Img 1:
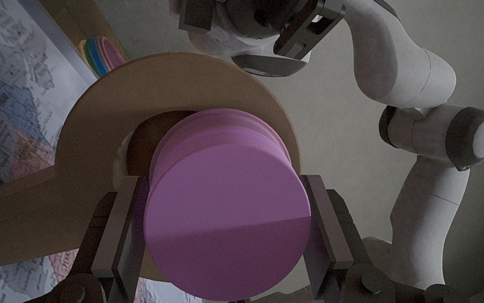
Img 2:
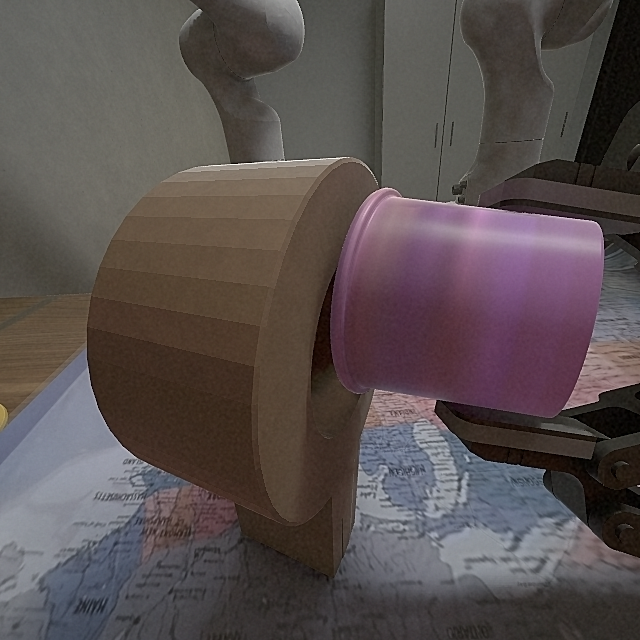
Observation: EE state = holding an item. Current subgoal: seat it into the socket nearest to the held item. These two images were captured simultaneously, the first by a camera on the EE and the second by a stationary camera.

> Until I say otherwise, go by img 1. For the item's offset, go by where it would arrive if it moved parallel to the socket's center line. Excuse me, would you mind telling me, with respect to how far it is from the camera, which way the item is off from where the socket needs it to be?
Too near the camera

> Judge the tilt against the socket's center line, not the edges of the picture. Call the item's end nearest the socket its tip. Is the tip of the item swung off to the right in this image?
Yes.

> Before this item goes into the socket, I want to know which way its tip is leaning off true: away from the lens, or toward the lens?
Away from the lens

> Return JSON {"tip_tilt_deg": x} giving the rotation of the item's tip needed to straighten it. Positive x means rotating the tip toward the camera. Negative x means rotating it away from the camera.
{"tip_tilt_deg": 5}

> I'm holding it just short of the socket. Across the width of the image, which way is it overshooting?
To the right.

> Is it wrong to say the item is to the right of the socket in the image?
No
